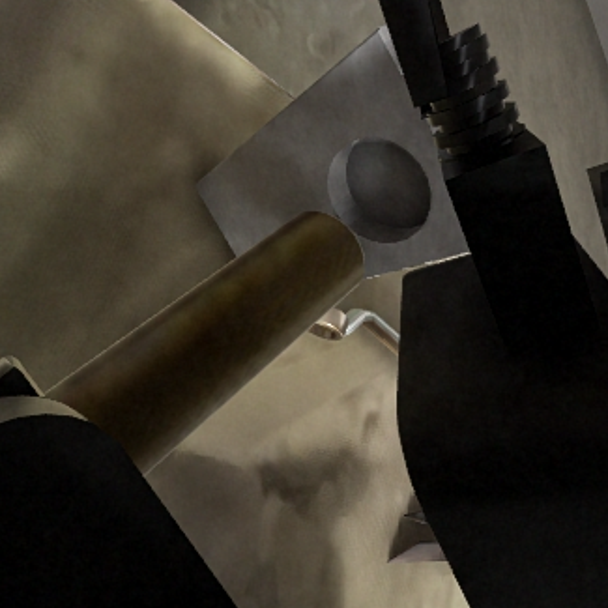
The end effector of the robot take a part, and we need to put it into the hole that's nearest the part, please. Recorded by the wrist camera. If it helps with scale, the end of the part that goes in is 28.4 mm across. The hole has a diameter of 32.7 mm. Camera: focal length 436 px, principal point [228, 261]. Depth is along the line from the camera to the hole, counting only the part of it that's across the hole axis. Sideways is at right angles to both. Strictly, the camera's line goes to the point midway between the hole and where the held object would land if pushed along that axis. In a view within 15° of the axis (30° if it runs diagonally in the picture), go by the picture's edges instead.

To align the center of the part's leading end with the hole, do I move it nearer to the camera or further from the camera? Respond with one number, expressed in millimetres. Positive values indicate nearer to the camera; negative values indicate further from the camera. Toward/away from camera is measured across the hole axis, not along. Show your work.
Leading end at [330, 247], hole at [375, 193]
Gap along the axis ≈ 10.5 mm
Pushed straight in, it lands at [348, 233]
Its miss has a component of 45.6 px further from the camera
Scale that way ≈ 2.6 px/mm
Offset = 45.6 / 2.6 = 17.5 mm
Answer: +17.5

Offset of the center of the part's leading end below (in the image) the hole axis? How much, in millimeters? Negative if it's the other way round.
+4.9

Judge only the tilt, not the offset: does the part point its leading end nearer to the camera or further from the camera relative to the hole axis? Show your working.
If it were straight, the part would be seen about 45° from end-on
It's seen about 51° from end-on
Its rear end leans 51 - 45 = 6° further from the camera, so its leading end points nearer to the camera
Answer: nearer

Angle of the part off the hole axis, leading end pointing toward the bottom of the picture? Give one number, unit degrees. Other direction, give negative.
-1

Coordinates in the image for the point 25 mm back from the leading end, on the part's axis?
[276, 289]

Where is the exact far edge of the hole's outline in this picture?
[341, 219]

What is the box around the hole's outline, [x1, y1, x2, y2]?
[327, 137, 431, 243]

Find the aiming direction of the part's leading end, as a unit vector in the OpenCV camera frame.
[0.73, -0.51, 0.46]
